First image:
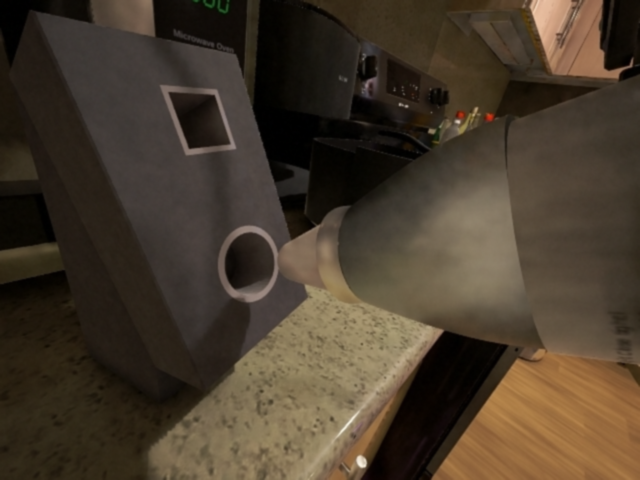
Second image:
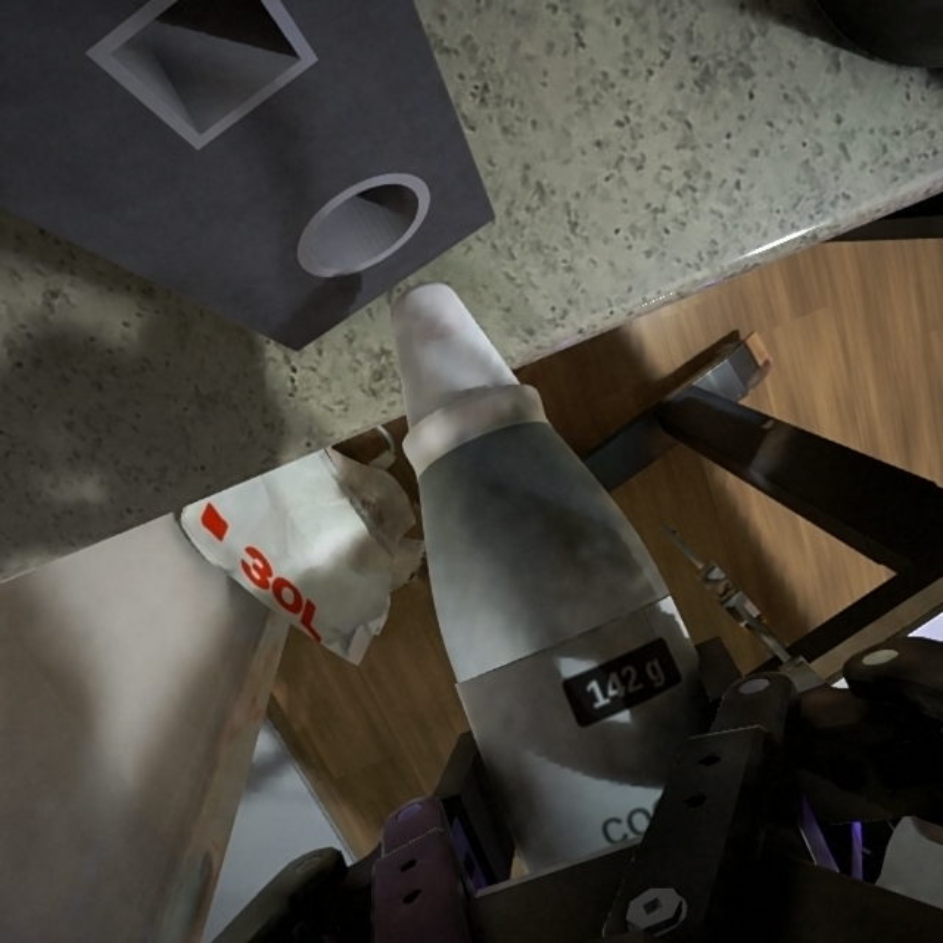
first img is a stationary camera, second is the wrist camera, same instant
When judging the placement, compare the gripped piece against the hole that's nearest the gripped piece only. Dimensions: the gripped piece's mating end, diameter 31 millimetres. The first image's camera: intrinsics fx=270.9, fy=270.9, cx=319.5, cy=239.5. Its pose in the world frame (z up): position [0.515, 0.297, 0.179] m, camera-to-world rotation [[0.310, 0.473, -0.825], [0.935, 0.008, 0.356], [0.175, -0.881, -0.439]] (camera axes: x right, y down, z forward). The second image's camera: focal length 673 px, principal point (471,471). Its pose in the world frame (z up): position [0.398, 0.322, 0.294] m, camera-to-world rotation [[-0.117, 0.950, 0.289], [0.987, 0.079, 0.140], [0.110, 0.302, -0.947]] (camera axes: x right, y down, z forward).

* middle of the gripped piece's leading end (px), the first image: (289,261)
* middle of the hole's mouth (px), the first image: (251,263)
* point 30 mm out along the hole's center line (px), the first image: (294,263)
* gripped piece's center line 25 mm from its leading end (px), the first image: (326,257)
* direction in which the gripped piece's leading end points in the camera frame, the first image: [-0.70, 0.13, 0.71]
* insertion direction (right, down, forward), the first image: [-0.81, 0.05, 0.59]
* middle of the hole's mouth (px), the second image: (365,229)
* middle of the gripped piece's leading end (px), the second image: (418,297)
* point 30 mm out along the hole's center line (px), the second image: (420,320)
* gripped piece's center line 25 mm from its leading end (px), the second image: (452,378)
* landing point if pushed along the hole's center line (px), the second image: (374,223)
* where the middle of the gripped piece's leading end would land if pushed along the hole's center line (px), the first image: (255,261)
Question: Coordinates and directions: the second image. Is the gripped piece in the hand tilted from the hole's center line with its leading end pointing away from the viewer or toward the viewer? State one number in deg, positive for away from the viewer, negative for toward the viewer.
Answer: 7
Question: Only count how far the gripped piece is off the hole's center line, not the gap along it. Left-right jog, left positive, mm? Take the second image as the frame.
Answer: 2.9 mm
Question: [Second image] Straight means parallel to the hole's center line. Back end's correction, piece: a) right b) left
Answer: a
